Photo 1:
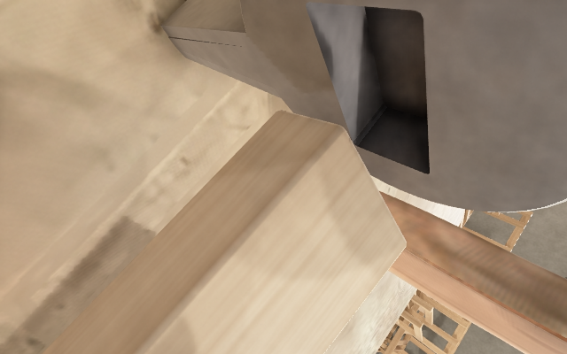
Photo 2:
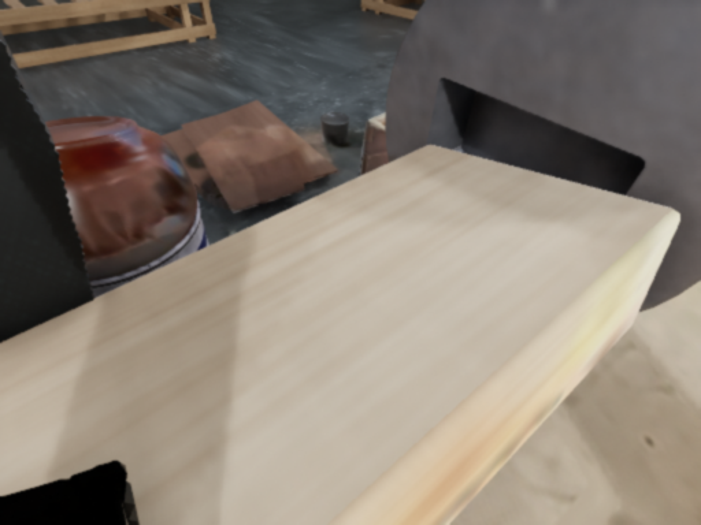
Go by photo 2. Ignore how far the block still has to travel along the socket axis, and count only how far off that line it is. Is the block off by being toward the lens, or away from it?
Toward the lens, 6.8 mm.

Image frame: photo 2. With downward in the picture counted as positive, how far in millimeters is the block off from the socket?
+12.1 mm

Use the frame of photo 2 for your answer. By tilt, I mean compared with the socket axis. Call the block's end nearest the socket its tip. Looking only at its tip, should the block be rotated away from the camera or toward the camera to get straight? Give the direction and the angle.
Away from the camera, 3°

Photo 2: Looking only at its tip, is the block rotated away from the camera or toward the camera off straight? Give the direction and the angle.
Toward the camera, 3°

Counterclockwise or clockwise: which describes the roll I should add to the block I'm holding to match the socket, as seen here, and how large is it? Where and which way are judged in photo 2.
Clockwise, 13°.

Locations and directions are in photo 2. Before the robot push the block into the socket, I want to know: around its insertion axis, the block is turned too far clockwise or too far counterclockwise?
Too far counterclockwise

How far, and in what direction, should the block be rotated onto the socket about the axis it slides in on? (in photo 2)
13 degrees clockwise
